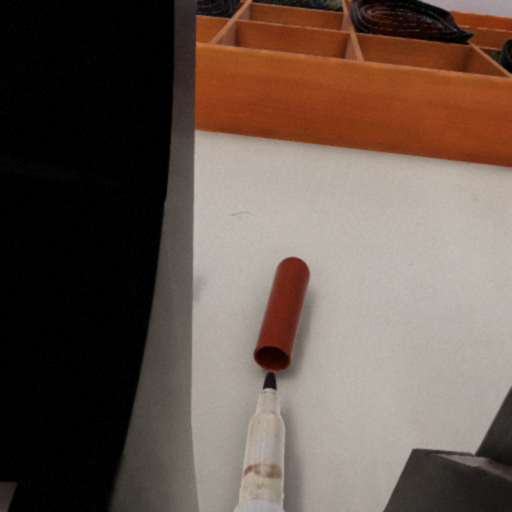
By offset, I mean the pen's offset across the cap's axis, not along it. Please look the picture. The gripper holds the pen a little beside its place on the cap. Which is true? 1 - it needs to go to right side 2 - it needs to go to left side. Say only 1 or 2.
2
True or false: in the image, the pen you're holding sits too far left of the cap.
False
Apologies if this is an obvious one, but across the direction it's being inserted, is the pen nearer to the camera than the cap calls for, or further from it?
nearer
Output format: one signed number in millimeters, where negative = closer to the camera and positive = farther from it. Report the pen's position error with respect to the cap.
-8.9
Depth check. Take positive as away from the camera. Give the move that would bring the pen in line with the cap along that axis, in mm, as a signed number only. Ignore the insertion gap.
+8.9
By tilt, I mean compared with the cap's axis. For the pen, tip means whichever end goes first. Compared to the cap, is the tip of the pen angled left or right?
Left.
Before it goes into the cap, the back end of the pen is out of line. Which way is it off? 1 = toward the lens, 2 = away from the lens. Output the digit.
1
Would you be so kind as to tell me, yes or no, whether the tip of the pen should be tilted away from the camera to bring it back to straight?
No
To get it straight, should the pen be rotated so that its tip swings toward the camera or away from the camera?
Toward the camera
